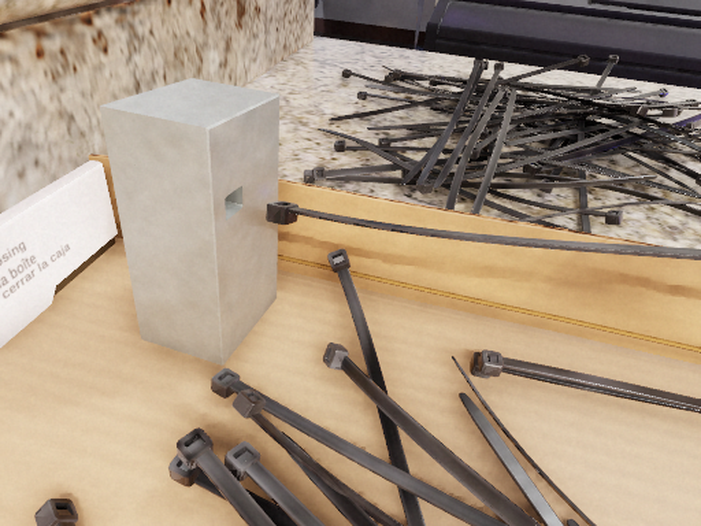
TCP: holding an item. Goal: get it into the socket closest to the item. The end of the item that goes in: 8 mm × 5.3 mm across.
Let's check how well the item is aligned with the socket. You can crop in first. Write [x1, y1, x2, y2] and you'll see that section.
[200, 130, 390, 320]
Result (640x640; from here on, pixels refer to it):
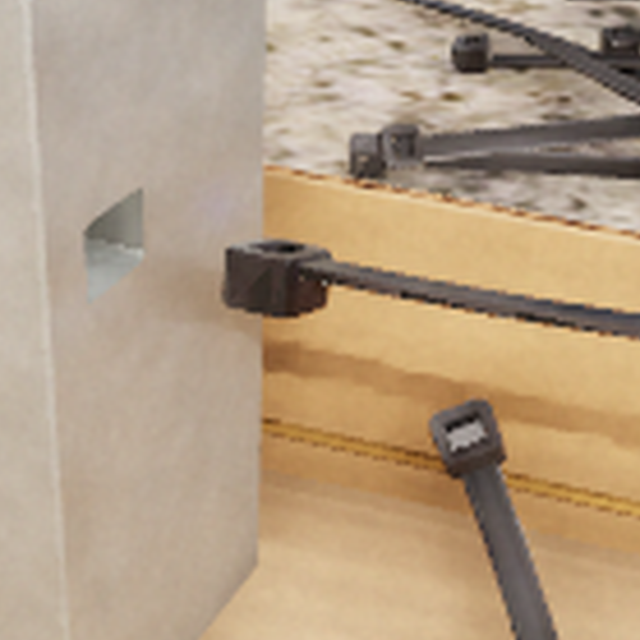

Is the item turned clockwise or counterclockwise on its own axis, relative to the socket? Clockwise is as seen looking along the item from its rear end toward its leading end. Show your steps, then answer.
Across its leading end, its midline runs from [236, 299] to [236, 240]
Matched to the socket, that would run from [239, 297] to [233, 242]
So it's rolled about 14° clockwise
Answer: Clockwise

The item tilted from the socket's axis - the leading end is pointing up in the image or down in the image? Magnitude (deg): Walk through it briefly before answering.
Leading end at [236, 269]
30 mm back along its center line: [576, 313]
If it were straight, that would be at [575, 350]
The difference has a component of 35.6 px up in the image
At about 12.56 px/mm, that's 35.6 / 12.56 = 2.8 mm
Its rear end leans asin(2.8 / 30) = 5° that way, so its leading end points down in the image
Answer: Down, 5°
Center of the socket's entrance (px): [115, 244]
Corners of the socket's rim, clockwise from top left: [83, 227], [143, 184], [145, 259], [87, 306]
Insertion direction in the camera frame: [-0.95, -0.24, 0.22]
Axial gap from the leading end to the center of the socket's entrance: 11.3 mm
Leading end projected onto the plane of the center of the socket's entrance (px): [117, 241]
